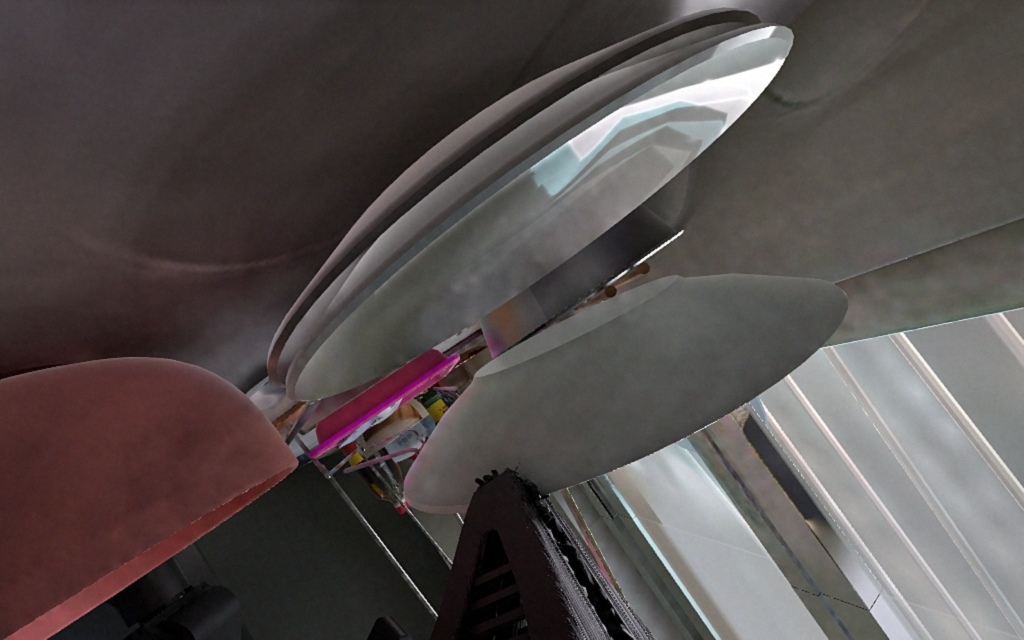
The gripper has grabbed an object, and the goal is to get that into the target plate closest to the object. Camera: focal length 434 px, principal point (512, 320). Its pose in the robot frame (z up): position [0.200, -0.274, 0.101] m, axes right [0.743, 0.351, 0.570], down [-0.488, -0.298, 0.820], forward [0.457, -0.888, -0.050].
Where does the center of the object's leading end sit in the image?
(571, 325)
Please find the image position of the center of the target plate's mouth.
(531, 256)
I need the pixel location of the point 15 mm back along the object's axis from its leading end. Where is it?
(586, 353)
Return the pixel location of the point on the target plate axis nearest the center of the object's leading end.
(579, 324)
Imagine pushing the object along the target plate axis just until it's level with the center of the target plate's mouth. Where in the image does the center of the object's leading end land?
(532, 268)
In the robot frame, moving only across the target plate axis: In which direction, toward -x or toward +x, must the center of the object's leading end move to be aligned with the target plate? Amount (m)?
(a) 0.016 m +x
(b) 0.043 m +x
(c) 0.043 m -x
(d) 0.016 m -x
d
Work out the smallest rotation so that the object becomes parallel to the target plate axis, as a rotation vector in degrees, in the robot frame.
[-7, 5, 0]
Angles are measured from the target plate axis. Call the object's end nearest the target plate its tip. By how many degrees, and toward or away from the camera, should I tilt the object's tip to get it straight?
3 degrees, away from the camera.
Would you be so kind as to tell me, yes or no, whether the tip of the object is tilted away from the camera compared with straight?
No
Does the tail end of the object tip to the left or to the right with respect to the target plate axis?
left
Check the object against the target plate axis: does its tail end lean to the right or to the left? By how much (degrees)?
8° left
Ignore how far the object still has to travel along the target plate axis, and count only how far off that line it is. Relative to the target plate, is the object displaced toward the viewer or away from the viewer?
Away from the viewer
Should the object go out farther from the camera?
No
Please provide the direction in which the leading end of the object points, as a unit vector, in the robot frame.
[0.09, 0.12, -0.99]
